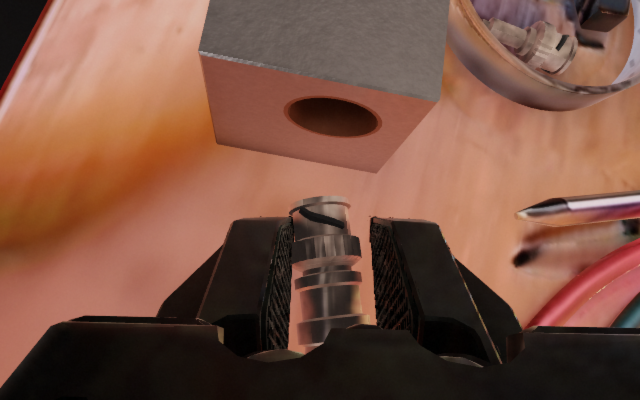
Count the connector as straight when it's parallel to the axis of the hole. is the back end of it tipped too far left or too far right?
right
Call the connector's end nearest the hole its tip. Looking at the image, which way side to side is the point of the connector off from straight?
Left
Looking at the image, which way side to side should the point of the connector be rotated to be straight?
Right
